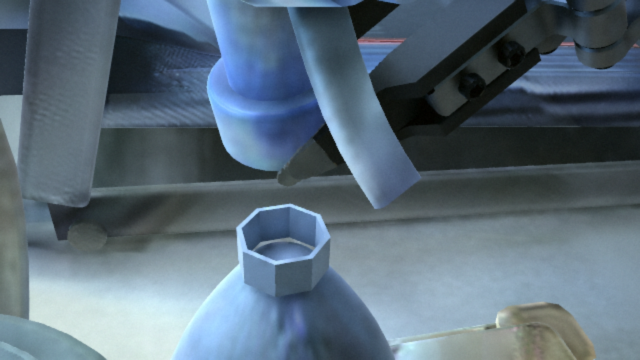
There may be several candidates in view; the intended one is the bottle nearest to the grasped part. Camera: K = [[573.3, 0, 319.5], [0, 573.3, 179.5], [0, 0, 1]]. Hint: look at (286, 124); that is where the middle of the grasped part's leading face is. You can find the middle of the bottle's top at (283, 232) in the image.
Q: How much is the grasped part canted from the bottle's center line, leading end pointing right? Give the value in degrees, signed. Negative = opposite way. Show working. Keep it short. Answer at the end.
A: Leading end at (286, 124)
30 mm back along its center line: (265, 14)
If it were straight, that would be at (286, 1)
The difference has a component of 20.8 px left
At about 4.74 px/mm, that's 20.8 / 4.74 = 4.4 mm
Its upper end leans asin(4.4 / 30) = 8° that way, so its leading end points right
Final answer: 8

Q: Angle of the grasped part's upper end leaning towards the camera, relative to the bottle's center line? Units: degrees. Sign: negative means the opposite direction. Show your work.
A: If it were straight, the grasped part would be seen about 61° from end-on
It's seen about 50° from end-on
Its upper end leans 61 - 50 = 11° closer to the camera, so its leading end points farther from the camera
Final answer: 11

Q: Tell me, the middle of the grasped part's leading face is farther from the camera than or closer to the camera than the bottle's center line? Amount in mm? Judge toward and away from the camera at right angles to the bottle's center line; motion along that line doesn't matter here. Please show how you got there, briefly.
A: Leading end at (286, 124), bottle at (283, 232)
Gap along the axis ≈ 36.6 mm
Pushed straight on, it lands at (286, 238)
Its miss has a component of 5.8 px closer to the camera
Scale that way ≈ 2.29 px/mm
Offset = 5.8 / 2.29 = 2.5 mm
Final answer: Closer, 2.5 mm

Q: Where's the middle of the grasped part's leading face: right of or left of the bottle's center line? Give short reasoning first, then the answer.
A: Leading end at (286, 124), bottle at (283, 232)
Gap along the axis ≈ 36.6 mm
Pushed straight on, it lands at (286, 238)
Its miss has a component of 3.1 px right
Scale that way ≈ 3.54 px/mm
Offset = 3.1 / 3.54 = 0.9 mm
Final answer: Right

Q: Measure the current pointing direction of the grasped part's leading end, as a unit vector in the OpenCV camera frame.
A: [0.10, 0.69, 0.72]

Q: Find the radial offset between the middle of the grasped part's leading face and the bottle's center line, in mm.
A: 2.7 mm
